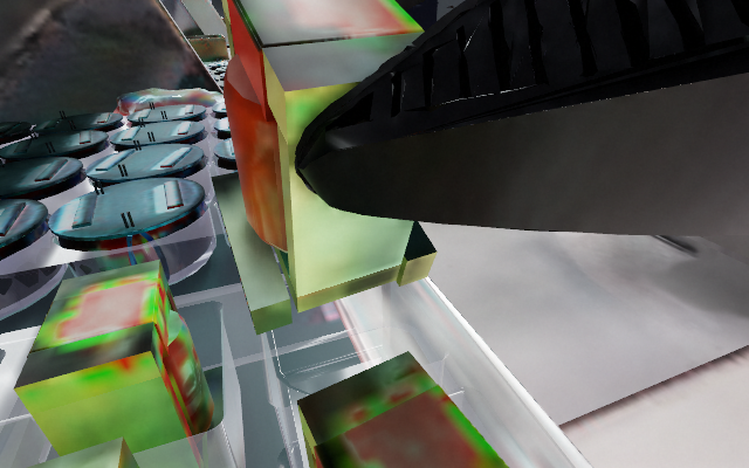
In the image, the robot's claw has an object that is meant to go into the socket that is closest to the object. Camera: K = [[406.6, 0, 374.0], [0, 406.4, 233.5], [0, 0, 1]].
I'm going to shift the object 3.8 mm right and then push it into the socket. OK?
Not yet. Tilt the object's back end 5° left and 23° away from the camera, pivoting on its bottom. Twist it 6° clockwise, as seen from its back end. Then make that move, and slide it straight in.
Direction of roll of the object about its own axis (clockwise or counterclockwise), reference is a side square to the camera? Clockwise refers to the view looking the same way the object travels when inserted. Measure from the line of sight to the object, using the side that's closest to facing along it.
Counterclockwise
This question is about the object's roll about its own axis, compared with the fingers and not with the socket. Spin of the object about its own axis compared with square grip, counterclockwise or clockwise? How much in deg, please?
0°
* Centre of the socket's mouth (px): (342, 320)
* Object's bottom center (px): (319, 254)
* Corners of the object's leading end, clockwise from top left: (234, 229), (360, 198), (407, 281), (265, 329)
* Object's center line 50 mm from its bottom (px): (325, 25)
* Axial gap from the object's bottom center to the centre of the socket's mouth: 20.5 mm
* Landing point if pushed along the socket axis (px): (327, 325)
